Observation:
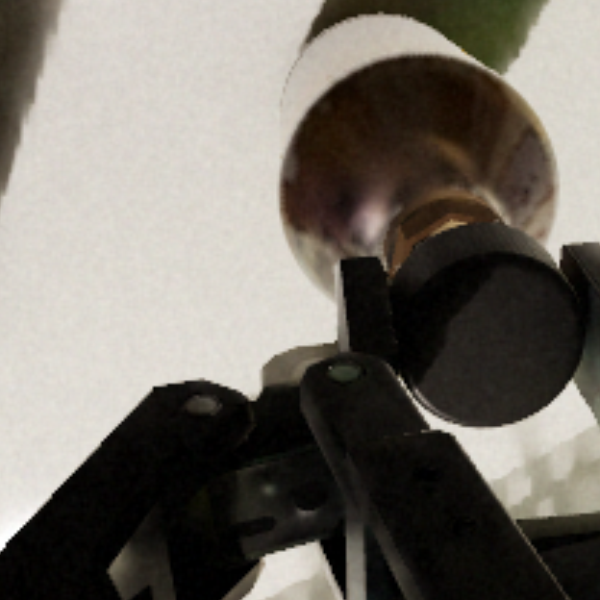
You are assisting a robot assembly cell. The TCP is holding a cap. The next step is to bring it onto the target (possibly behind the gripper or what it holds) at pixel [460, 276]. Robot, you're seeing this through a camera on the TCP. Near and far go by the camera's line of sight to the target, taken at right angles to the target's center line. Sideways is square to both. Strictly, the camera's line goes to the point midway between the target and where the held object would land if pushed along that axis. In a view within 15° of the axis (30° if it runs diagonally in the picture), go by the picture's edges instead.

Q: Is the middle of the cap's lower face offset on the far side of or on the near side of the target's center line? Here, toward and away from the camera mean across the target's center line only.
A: Near side
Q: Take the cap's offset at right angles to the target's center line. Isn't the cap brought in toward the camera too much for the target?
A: Yes
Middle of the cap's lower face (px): (476, 308)
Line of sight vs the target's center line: 22 degrees
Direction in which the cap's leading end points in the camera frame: [-0.03, -0.33, 0.94]
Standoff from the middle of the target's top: 22.5 mm
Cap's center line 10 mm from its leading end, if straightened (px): (487, 332)
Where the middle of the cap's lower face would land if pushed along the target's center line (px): (455, 265)
